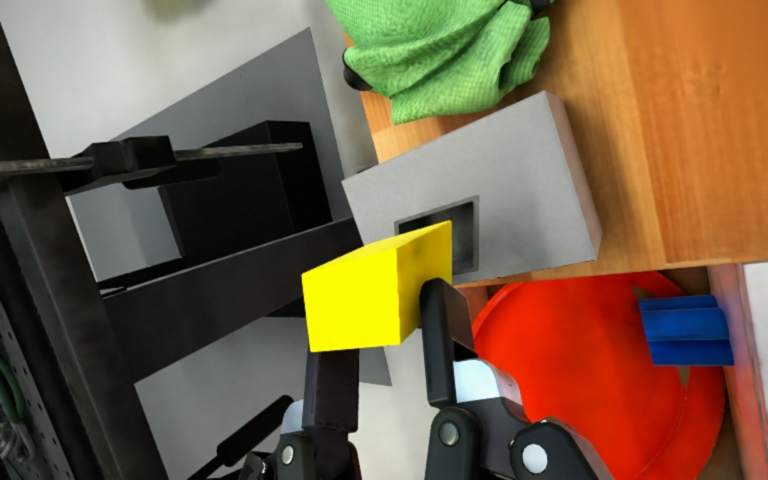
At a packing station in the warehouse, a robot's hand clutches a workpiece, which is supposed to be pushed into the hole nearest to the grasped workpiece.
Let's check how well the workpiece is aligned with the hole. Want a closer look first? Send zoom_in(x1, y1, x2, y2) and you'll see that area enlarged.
zoom_in(340, 160, 540, 360)
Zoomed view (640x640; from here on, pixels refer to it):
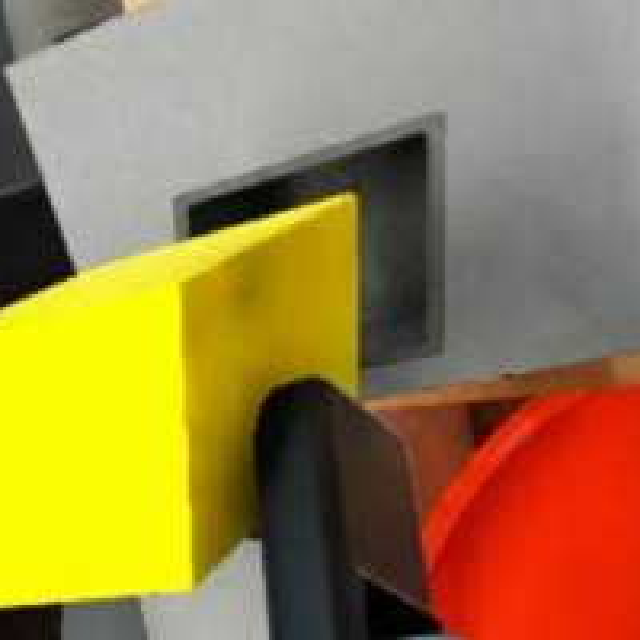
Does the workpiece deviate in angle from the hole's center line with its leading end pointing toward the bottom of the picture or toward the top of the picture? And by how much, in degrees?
0°
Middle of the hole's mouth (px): (301,271)
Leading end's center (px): (219,345)
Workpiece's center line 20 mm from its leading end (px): (135,400)
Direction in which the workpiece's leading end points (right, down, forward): [0.52, -0.24, 0.82]
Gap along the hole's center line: 32.8 mm
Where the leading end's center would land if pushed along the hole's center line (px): (324,276)
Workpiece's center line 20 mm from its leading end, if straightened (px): (135,400)
